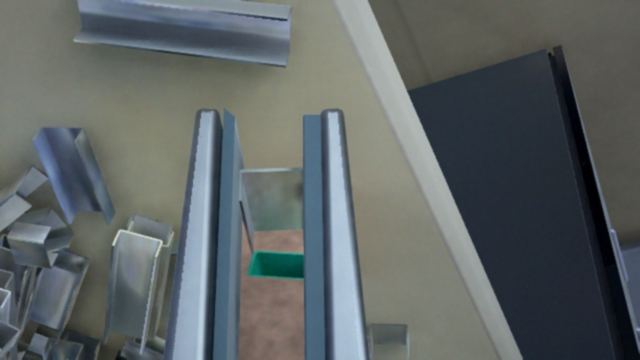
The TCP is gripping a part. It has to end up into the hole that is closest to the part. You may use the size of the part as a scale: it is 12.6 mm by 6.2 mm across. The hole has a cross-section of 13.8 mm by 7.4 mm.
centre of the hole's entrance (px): (281, 265)
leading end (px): (278, 240)
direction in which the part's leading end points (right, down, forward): [-0.02, 0.38, 0.93]
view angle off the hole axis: 41.8 degrees
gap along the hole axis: 11.7 mm
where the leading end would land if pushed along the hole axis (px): (283, 273)
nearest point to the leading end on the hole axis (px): (276, 231)

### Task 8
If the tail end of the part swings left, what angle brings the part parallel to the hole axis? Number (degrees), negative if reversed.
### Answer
+0.3

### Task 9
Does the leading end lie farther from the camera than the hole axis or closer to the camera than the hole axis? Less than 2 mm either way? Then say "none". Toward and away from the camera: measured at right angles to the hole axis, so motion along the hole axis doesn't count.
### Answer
closer

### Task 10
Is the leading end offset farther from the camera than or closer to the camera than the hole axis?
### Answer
closer

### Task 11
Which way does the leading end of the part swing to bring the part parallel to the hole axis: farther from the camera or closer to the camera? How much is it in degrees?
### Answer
closer, 26.5 degrees

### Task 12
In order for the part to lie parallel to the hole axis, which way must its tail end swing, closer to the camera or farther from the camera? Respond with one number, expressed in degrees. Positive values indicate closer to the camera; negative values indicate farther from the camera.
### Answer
-26.5

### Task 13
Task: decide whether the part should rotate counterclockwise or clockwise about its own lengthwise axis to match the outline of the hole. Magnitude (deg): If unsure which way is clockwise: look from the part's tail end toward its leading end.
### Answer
clockwise, 9.8 degrees

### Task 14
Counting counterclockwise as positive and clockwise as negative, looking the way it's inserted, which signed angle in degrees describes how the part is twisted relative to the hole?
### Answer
9.8°
